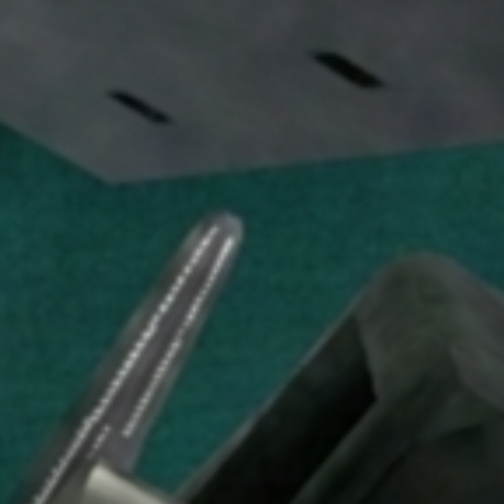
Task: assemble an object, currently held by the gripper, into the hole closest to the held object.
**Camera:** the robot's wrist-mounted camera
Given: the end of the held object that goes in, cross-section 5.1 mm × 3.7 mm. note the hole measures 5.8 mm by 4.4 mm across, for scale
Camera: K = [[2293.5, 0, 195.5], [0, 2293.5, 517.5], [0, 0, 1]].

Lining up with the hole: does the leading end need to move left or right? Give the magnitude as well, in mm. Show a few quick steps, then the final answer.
Leading end at (230, 215), hole at (348, 70)
Gap along the axis ≈ 13.4 mm
Pushed straight in, it lands at (295, 68)
Its miss has a component of 50.0 px left
Scale that way ≈ 12.37 px/mm
Offset = 50.0 / 12.37 = 4.0 mm
Final answer: 4.0 mm right

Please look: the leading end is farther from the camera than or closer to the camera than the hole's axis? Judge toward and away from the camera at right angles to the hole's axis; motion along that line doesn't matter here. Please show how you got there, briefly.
Leading end at (230, 215), hole at (348, 70)
Gap along the axis ≈ 13.4 mm
Pushed straight in, it lands at (295, 68)
Its miss has a component of 19.2 px farther from the camera
Scale that way ≈ 3.75 px/mm
Offset = 19.2 / 3.75 = 5.1 mm
Final answer: Farther

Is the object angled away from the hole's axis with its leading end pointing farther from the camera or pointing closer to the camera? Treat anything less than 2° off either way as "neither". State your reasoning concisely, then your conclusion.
If it were straight, the object would be seen about 77° from end-on
It's seen about 85° from end-on
Its tail end leans 85 - 77 = 8° farther from the camera, so its leading end points closer to the camera
Final answer: Closer

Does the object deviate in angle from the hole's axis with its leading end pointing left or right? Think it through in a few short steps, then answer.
Leading end at (230, 215)
20 mm back along its center line: (104, 426)
If it were straight, that would be at (132, 438)
The difference has a component of 30.6 px left
At about 12.35 px/mm, that's 30.6 / 12.35 = 2.5 mm
Its tail end leans asin(2.5 / 20) = 7° that way, so its leading end points right
Final answer: Right

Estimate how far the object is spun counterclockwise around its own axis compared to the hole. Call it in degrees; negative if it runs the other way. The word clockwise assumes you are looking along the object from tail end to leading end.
0
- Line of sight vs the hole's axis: 72°
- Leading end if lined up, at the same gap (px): (282, 222)
